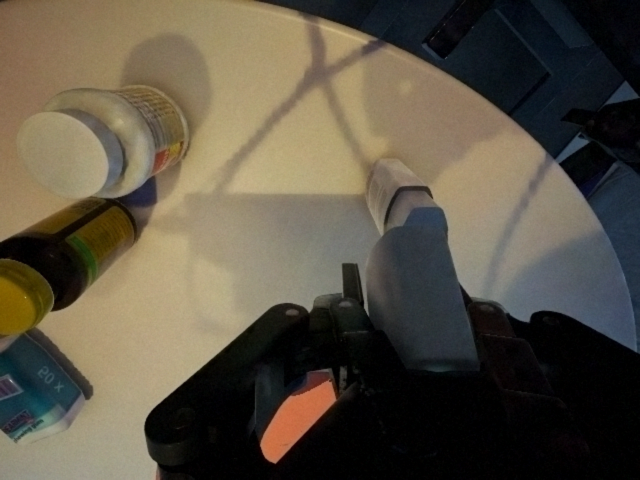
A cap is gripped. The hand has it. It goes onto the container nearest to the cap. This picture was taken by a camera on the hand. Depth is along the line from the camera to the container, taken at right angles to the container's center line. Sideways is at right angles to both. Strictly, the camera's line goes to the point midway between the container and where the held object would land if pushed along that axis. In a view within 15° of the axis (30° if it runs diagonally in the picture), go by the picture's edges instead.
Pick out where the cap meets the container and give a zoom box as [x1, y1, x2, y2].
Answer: [160, 50, 540, 430]
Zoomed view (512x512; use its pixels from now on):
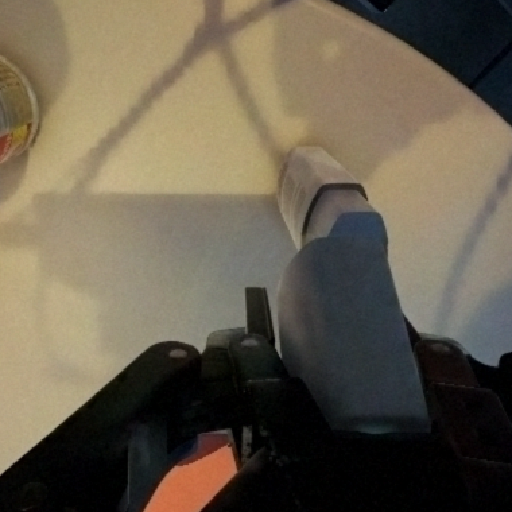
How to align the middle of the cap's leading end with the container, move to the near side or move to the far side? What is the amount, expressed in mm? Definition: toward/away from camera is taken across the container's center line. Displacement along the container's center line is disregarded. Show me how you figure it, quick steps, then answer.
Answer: Leading end at (329, 288), container at (353, 263)
Gap along the axis ≈ 42.1 mm
Pushed straight on, it lands at (302, 231)
Its miss has a component of 52.5 px to the near side
Scale that way ≈ 2.45 px/mm
Offset = 52.5 / 2.45 = 21.4 mm
=> 21.4 mm to the far side
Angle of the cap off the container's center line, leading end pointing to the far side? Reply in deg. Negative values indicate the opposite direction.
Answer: -24
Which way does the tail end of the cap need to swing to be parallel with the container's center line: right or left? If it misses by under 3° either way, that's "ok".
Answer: right
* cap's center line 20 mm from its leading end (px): (341, 354)
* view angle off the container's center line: 31°
